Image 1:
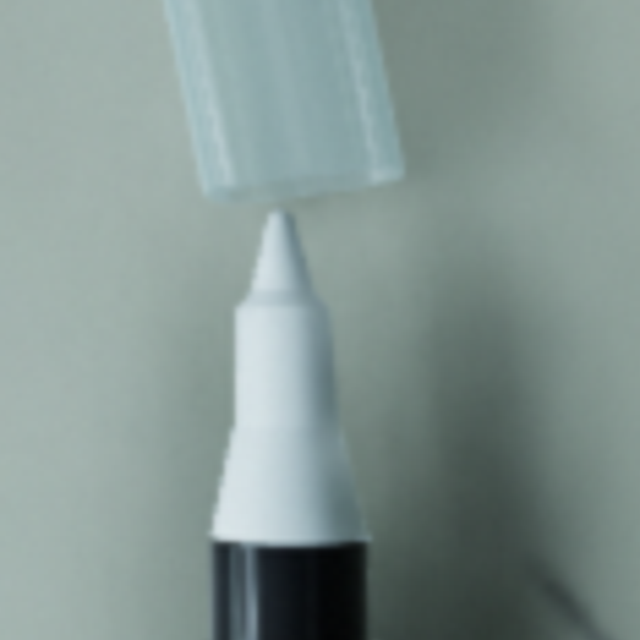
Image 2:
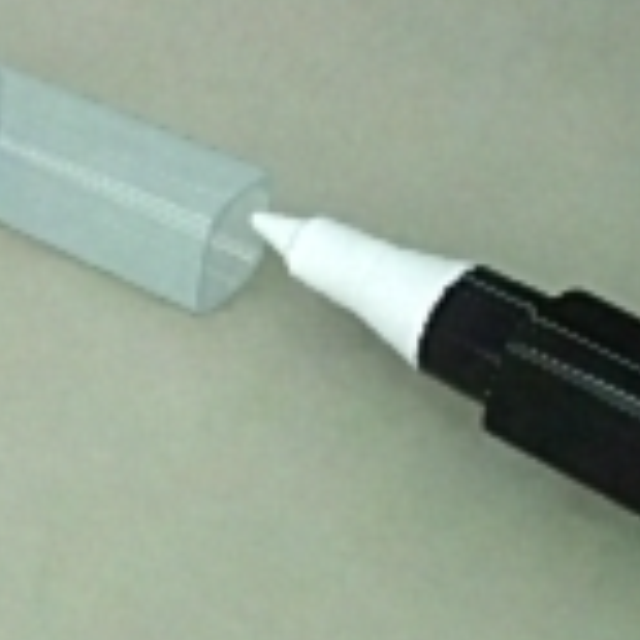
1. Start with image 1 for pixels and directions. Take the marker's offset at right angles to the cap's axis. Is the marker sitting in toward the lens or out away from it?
in
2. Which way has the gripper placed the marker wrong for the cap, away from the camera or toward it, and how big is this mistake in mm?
Toward the camera, 4 mm.
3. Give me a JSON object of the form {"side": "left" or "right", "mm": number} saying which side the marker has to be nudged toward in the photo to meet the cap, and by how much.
{"side": "right", "mm": 2}
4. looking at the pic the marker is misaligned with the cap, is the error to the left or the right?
to the left
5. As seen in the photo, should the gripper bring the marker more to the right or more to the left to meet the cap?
It should bring it more to the right.
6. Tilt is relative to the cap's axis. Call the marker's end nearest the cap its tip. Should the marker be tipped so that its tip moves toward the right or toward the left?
Its tip should move toward the left.
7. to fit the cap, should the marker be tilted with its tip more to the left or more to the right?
left
